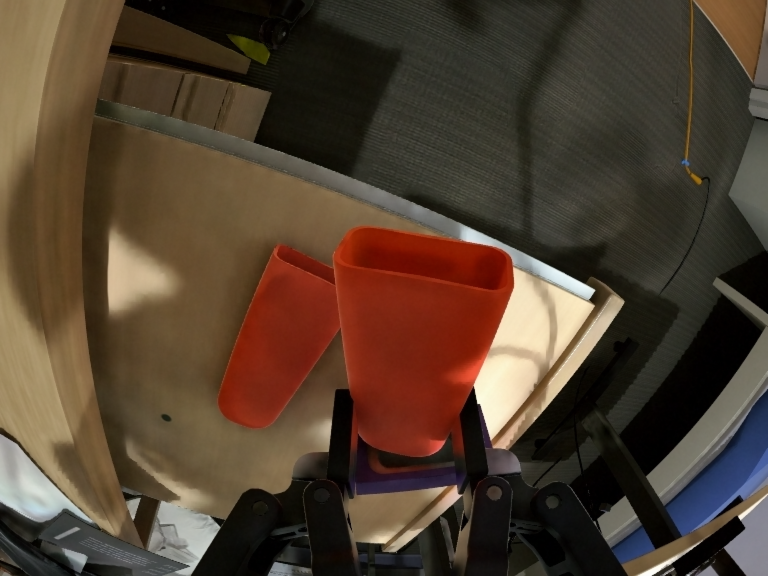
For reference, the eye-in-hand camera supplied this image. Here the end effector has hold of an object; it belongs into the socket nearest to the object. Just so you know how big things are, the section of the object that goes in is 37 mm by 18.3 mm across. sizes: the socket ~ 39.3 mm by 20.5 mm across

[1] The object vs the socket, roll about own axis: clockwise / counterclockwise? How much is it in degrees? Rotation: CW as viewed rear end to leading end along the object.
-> 19° clockwise

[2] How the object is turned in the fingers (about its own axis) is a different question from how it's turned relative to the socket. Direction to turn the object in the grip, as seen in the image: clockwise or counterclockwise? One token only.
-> counterclockwise

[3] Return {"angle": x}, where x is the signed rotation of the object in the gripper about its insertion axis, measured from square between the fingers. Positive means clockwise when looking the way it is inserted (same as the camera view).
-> {"angle": 13}

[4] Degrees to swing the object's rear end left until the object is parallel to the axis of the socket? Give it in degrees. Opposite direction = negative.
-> -1

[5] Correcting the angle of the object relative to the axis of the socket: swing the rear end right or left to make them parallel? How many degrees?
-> 1° right

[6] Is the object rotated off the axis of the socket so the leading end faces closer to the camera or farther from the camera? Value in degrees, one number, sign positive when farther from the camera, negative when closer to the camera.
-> -1

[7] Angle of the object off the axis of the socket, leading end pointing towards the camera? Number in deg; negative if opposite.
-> 1

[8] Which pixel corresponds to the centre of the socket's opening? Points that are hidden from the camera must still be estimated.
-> [419, 445]

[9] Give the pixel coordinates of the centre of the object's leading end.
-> [399, 440]

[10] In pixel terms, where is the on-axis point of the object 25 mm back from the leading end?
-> [403, 414]

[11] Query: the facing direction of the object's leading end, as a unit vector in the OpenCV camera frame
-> [-0.03, 0.76, 0.65]

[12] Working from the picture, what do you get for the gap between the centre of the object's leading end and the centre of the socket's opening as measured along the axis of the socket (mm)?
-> 2.9

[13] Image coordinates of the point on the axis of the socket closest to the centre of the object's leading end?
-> [419, 443]

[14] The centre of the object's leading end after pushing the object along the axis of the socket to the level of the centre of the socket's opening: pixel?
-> [399, 442]
